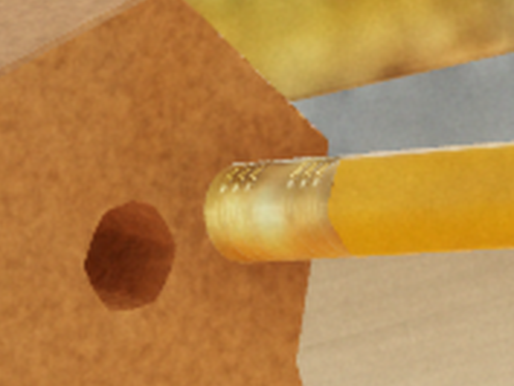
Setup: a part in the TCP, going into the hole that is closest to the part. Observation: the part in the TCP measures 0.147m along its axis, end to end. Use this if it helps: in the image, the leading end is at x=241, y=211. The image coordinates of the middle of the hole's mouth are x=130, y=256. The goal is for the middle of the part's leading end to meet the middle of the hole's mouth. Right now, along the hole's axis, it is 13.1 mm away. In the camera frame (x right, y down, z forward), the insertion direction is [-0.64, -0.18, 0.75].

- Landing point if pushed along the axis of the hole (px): x=132, y=187
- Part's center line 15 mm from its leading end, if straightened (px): x=372, y=239

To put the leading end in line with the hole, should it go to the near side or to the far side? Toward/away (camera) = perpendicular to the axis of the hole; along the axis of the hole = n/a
Far side

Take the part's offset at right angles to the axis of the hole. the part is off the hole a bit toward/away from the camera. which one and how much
toward, 1 mm

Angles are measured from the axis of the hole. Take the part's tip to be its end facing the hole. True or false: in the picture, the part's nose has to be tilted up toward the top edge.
True

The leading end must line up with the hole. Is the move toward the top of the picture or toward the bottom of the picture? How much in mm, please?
Down, 5 mm
